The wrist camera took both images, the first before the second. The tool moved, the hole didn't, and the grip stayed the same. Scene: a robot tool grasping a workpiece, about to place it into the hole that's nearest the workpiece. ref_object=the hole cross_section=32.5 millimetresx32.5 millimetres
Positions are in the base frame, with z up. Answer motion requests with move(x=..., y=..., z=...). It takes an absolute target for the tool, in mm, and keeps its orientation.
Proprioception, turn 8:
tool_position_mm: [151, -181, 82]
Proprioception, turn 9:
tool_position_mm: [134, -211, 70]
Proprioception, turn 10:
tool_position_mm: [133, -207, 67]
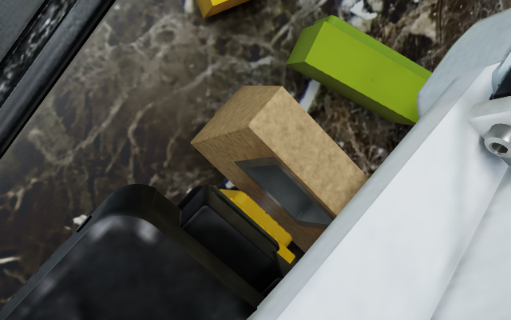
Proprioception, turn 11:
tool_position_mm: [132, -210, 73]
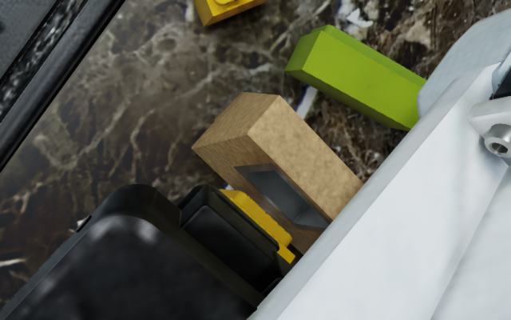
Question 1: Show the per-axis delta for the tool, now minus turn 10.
[-1, -3, 6]
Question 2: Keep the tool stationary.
move(x=132, y=-210, z=73)
